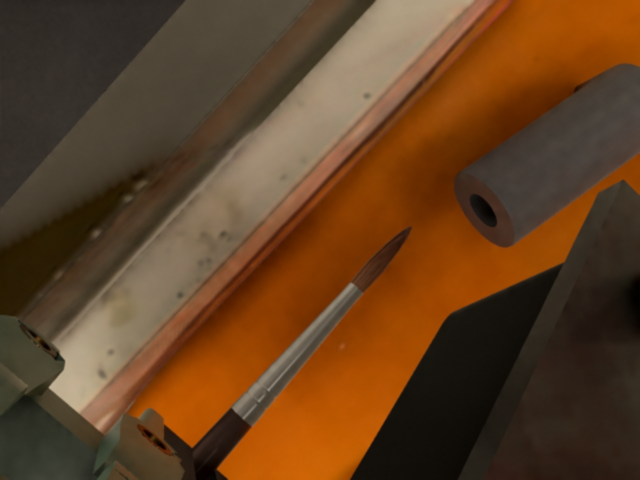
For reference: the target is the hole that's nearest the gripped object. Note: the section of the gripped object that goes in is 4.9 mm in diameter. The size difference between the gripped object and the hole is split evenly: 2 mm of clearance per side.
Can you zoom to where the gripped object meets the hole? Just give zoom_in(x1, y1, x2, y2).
zoom_in(280, 90, 600, 410)
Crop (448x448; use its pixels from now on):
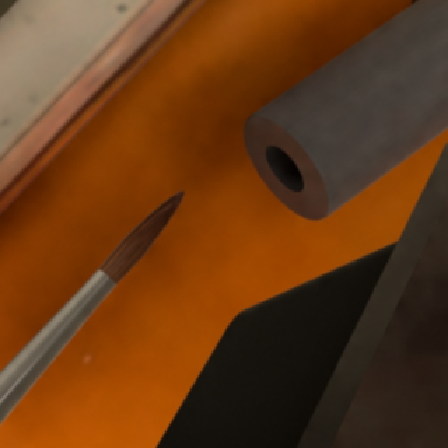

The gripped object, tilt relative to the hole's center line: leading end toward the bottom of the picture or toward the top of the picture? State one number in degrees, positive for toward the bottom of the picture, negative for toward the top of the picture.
-13

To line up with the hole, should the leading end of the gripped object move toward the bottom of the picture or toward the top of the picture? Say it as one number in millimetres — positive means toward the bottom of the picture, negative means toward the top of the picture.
6.3
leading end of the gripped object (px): (183,191)
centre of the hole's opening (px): (284,168)
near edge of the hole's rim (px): (294,162)
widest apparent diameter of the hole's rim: 55 px
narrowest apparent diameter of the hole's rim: 23 px
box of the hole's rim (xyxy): [265, 145, 303, 192]
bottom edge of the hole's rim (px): (300,191)
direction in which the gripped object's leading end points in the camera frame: [0.67, -0.72, 0.18]
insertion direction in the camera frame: [0.81, -0.55, 0.22]
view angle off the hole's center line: 66°
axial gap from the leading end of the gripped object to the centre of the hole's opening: 16.1 mm
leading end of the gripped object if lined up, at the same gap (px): (207,223)
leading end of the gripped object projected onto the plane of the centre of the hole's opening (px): (260,137)
